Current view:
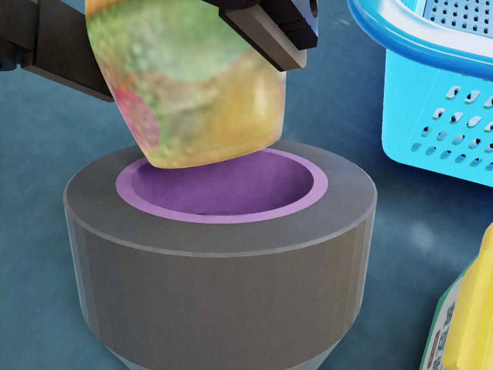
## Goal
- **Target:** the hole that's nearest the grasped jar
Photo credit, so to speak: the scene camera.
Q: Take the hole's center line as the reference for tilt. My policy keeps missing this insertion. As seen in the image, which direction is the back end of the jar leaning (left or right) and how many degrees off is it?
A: Left, 11.9 degrees
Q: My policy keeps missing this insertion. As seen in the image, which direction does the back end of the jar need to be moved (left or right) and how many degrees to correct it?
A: Right, 11.9 degrees
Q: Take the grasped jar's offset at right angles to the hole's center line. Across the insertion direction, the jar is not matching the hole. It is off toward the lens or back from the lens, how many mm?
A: Back from the lens, 4 mm.
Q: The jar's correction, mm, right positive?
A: 2 mm
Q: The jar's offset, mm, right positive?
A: -2 mm
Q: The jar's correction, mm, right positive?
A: 2 mm
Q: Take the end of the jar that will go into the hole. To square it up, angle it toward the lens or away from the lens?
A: Away from the lens
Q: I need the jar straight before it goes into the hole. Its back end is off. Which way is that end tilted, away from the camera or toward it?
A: Away from the camera.
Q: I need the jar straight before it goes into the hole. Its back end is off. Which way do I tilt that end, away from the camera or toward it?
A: Toward the camera.
